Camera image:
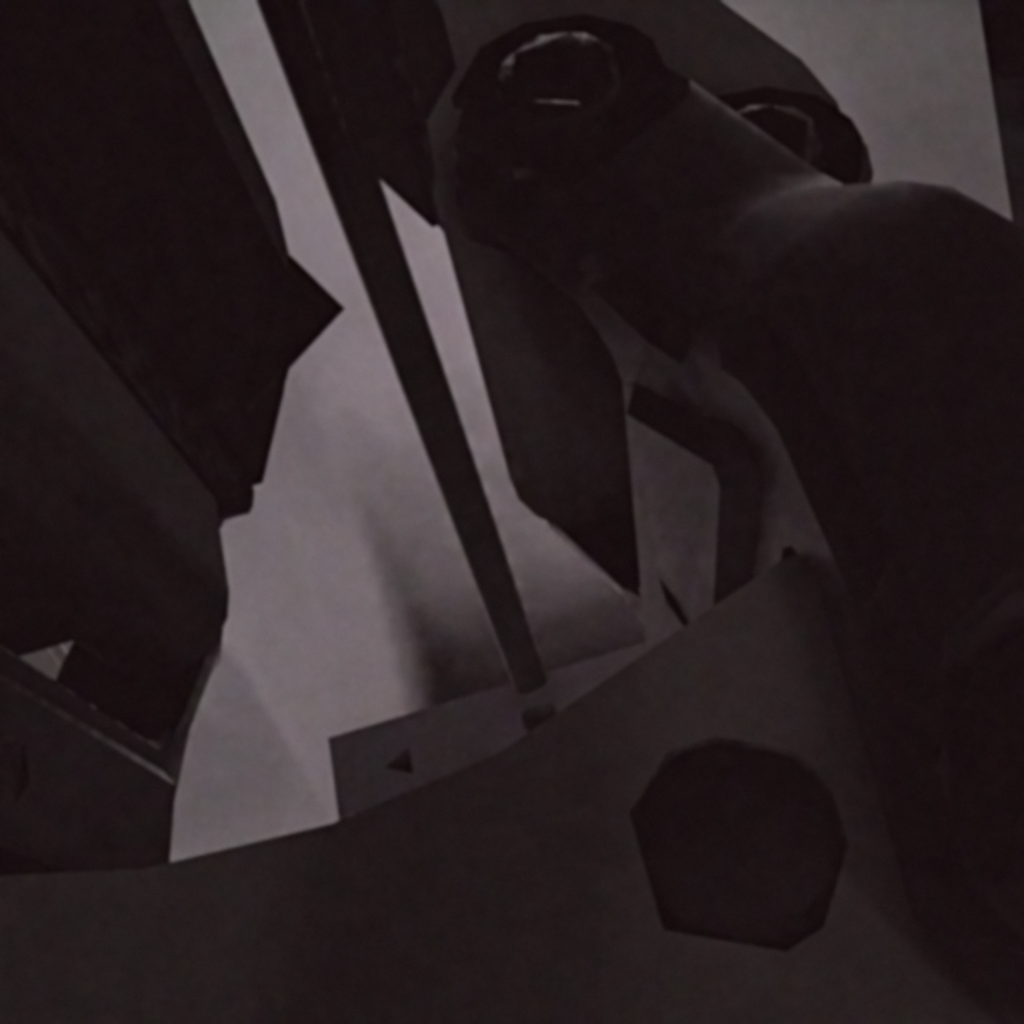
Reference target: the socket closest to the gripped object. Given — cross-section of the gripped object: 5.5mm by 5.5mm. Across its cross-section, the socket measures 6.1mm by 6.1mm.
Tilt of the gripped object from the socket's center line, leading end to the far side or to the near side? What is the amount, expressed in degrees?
far side, 1°

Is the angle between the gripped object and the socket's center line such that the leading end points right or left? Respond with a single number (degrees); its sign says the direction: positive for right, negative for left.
0

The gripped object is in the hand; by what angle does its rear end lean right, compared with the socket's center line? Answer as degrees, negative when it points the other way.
0

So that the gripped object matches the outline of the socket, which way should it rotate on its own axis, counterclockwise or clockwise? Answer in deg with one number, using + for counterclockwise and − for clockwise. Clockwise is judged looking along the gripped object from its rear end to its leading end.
-6

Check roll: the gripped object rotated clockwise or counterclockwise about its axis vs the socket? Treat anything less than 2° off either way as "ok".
counterclockwise
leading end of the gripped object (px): (529, 681)
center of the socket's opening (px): (540, 720)
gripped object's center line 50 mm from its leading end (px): (461, 487)
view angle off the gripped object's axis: 31°
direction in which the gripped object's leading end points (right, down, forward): [0.19, 0.61, 0.77]

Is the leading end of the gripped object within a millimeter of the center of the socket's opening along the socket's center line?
no
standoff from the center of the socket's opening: 13.3 mm
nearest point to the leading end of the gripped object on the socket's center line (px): (527, 681)
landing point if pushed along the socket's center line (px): (543, 720)
